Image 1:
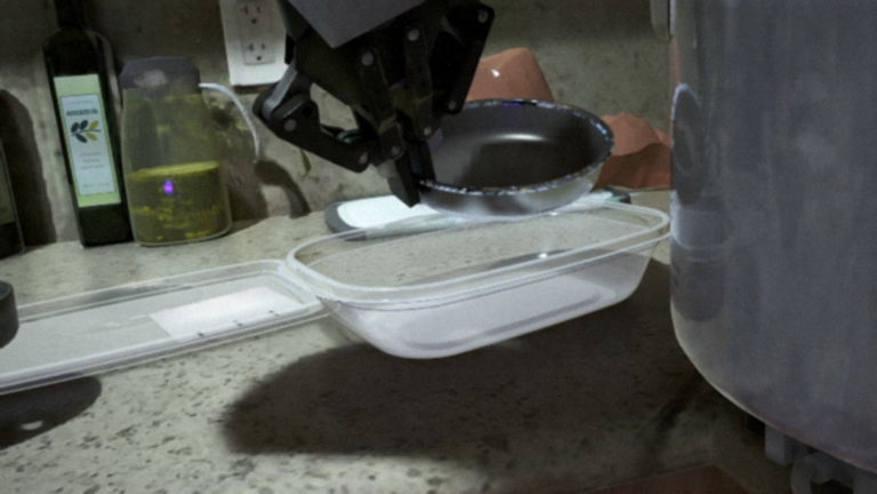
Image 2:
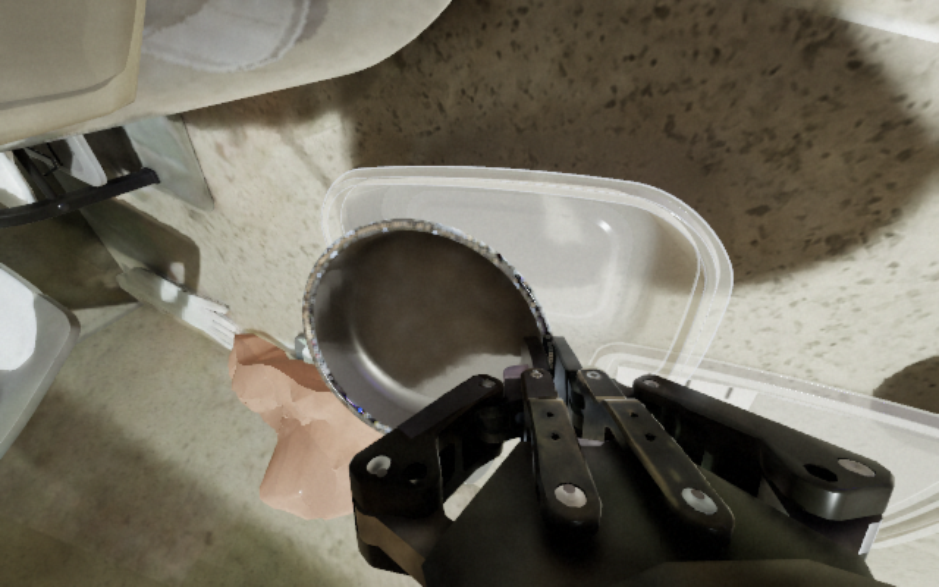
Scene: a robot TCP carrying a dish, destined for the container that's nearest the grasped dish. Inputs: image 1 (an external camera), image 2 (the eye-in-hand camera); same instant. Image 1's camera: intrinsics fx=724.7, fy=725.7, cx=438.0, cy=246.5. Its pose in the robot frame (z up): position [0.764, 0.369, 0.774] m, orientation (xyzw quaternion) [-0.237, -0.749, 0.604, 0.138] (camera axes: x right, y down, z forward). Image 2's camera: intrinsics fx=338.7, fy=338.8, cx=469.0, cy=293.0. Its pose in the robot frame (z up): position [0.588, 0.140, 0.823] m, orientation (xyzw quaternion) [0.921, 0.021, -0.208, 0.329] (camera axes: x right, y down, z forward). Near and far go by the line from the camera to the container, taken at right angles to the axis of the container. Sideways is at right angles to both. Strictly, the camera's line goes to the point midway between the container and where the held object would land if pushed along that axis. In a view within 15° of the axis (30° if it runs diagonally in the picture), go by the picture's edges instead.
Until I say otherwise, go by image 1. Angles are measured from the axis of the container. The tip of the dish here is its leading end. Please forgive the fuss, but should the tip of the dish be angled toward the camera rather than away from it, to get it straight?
Yes

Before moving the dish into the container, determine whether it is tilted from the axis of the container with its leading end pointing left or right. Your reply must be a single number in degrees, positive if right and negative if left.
-1

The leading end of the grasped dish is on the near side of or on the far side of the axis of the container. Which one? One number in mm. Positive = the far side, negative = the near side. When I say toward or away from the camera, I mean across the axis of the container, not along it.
7.1
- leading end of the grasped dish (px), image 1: (500, 178)
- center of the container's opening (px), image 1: (482, 234)
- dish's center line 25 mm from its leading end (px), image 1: (499, 141)
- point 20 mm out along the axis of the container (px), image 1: (480, 202)
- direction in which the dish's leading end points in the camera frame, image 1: [0.07, 0.84, 0.53]
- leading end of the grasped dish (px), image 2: (436, 328)
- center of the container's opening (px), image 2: (482, 300)
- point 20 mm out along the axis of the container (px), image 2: (469, 321)
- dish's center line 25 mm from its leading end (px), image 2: (419, 351)
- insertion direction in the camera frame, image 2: [0.40, -0.60, 0.70]
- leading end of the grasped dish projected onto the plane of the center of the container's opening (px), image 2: (459, 293)
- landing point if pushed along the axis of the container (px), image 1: (504, 230)

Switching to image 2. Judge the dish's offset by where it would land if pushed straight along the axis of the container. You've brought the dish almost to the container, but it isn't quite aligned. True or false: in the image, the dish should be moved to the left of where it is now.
False

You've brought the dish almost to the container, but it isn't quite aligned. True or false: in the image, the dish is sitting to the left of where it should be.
True
